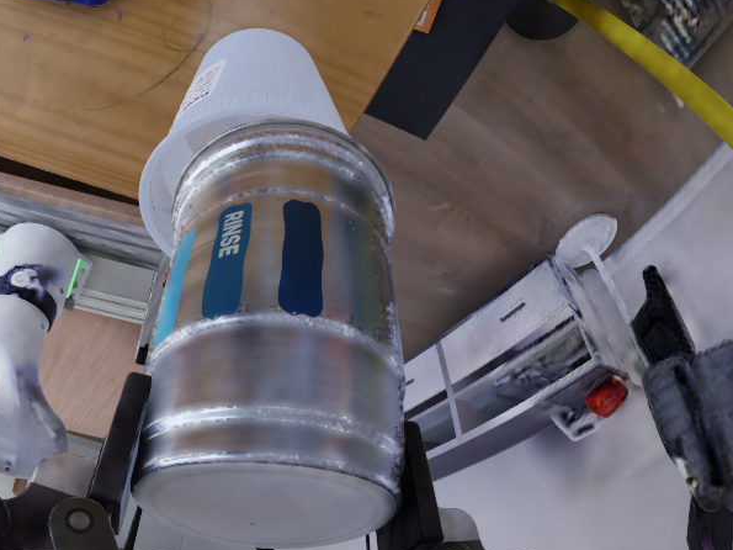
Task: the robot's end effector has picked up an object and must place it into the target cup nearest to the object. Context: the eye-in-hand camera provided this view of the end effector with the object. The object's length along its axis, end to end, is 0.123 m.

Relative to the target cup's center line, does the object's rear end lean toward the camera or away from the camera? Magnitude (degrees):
toward, 8 degrees
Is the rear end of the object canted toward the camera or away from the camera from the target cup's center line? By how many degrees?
toward, 8 degrees
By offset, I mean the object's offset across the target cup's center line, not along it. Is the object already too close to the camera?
Yes
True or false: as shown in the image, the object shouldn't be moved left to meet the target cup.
False
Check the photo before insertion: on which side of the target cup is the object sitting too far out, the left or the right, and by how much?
The right, 11.0 mm
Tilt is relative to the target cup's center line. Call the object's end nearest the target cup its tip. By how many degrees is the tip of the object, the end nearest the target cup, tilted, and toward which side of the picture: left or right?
3° to the right
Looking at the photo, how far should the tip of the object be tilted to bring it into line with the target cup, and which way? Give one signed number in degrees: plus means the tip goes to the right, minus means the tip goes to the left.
-3°
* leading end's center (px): [283, 222]
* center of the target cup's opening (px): [258, 212]
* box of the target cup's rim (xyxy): [144, 112, 371, 284]
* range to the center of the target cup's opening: 22.6 cm
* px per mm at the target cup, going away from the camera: 1.5
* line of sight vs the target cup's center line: 42 degrees
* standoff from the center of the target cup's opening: 23.3 mm
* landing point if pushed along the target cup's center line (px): [281, 187]
